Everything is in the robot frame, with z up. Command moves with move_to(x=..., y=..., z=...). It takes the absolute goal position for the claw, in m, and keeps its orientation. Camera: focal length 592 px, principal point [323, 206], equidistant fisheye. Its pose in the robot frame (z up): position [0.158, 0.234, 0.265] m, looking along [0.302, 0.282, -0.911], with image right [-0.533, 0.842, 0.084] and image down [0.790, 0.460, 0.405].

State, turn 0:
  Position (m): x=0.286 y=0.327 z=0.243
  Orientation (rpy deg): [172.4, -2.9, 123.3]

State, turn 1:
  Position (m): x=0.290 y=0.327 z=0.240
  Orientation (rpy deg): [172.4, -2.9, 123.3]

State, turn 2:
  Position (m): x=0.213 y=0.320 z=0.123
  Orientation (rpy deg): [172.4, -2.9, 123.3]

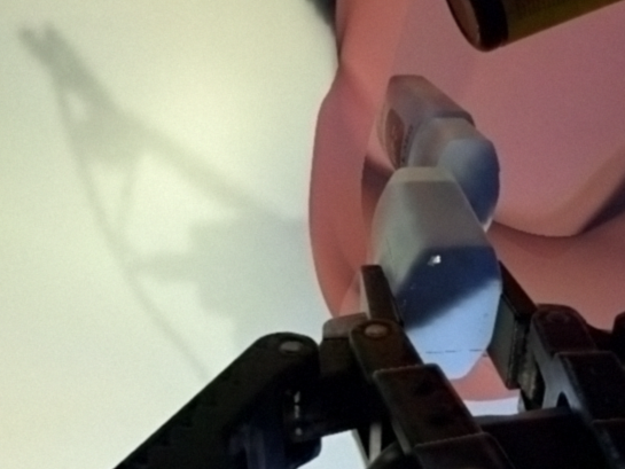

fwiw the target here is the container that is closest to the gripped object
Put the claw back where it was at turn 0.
move_to(x=0.286, y=0.327, z=0.243)
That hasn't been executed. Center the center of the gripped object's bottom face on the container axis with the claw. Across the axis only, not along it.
move_to(x=0.197, y=0.334, z=0.123)
